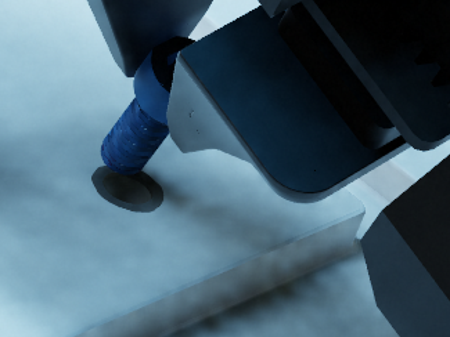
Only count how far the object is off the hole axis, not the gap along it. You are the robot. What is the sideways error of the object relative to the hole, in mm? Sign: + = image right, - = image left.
-2.8 mm

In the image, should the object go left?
No

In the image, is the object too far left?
Yes

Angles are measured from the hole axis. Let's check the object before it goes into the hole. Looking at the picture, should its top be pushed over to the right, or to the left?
Left

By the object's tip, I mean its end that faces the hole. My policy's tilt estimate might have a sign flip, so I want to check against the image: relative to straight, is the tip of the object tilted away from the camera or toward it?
The tip is tilted away from the camera.

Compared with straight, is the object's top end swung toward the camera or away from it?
The top end is swung toward the camera.

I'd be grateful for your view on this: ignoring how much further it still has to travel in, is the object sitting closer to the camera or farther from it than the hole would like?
farther

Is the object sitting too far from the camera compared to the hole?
Yes

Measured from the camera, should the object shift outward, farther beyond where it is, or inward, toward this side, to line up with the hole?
Inward
